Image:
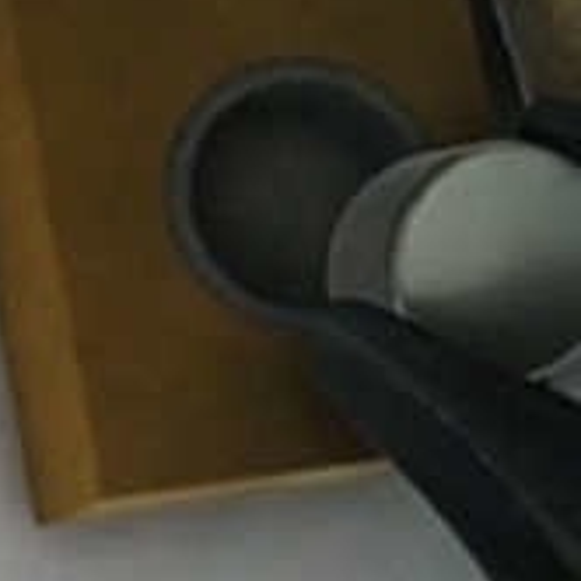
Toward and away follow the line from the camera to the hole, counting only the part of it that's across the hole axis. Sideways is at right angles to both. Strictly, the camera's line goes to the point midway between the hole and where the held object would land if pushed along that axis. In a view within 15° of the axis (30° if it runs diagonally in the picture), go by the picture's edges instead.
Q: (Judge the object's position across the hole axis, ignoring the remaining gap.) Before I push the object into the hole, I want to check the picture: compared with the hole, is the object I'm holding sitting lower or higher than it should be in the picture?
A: lower
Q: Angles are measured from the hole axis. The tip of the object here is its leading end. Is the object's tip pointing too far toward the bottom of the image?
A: No
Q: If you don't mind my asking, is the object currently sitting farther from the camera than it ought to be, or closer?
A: farther
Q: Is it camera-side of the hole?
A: No.
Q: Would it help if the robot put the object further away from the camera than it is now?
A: No
